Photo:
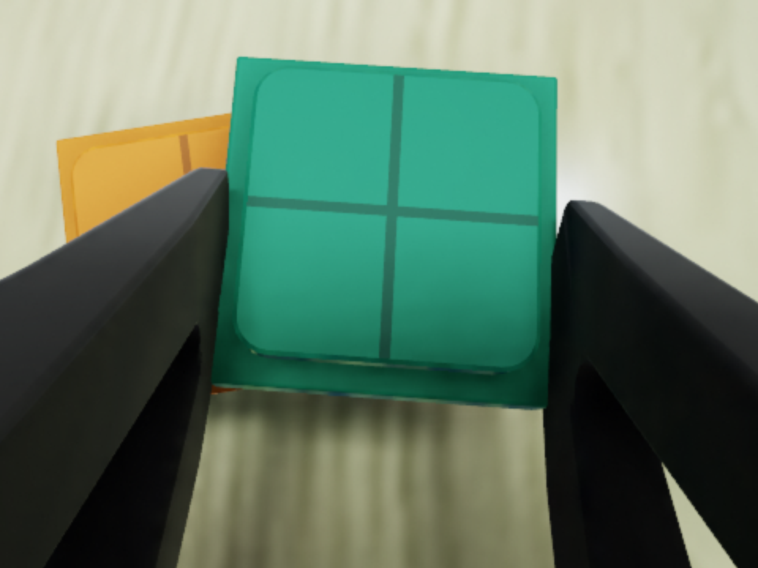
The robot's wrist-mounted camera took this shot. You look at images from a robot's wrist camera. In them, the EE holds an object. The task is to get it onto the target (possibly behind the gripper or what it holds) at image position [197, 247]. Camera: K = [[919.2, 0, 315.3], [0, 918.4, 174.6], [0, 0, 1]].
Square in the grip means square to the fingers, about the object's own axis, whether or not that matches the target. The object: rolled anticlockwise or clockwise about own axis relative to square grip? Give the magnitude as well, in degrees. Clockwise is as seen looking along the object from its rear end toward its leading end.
Anticlockwise, 1 degree

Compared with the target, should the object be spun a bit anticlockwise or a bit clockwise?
anticlockwise

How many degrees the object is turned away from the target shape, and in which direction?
13° clockwise

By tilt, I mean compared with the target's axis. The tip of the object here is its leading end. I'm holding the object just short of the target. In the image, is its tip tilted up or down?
Down

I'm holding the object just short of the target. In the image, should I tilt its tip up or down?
Up
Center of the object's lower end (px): (382, 241)
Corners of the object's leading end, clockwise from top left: (244, 88), (536, 108), (533, 410), (214, 386)
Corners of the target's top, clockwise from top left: (64, 148), (300, 111), (337, 351), (89, 390)
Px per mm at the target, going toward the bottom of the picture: 9.1
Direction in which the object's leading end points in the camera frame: [0.00, 0.26, 0.96]

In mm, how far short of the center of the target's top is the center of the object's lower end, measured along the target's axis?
Hard to tell from nearly end-on: about 0 to 7 mm. A side view would help.
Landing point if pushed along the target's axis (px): (380, 247)
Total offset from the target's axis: 20.1 mm
